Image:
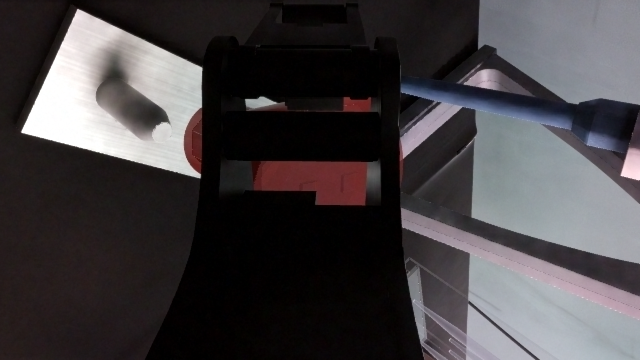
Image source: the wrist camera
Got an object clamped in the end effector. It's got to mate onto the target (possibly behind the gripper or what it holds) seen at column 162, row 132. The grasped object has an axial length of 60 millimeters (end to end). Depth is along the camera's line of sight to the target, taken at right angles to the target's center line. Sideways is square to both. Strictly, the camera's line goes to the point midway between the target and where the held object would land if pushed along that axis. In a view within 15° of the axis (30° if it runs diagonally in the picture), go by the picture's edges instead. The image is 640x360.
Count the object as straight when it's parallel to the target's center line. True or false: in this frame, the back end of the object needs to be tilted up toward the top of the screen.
False
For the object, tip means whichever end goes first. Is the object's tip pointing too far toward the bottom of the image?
Yes
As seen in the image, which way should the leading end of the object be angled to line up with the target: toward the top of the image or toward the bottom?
top
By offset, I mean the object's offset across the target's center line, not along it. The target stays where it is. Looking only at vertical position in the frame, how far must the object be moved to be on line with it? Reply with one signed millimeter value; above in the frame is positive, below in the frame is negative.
-9.8 mm
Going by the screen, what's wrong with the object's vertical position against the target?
It's high
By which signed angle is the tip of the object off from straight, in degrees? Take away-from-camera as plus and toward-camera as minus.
+12.8°
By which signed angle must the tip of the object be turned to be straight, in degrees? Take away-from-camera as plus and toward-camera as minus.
-12.8°
